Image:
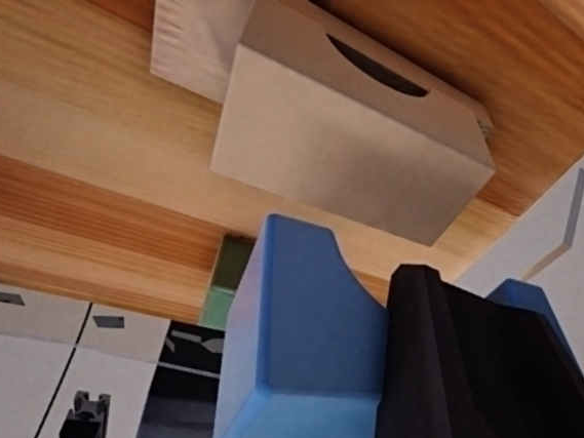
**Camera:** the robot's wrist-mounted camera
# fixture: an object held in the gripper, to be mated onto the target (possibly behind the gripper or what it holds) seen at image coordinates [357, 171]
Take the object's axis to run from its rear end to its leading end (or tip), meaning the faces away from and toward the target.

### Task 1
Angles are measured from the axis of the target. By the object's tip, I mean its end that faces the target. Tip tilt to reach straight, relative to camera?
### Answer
2° away from the camera.
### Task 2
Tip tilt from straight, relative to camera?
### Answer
2° toward the camera.
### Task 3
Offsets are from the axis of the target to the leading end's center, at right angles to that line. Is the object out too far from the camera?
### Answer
Yes
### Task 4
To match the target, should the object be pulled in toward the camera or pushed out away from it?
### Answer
Pulled in
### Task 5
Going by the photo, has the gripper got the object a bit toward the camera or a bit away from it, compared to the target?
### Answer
A bit away from the camera, 10.5 mm.
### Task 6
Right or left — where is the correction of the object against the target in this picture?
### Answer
Left
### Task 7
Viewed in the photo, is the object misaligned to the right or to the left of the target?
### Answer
Right
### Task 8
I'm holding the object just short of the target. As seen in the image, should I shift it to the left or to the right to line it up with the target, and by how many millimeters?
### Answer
To the left, 5.8 mm
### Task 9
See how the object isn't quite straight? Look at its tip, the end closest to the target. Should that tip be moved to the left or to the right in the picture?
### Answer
Right
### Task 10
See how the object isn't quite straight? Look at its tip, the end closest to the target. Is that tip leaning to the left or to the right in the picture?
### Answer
Left
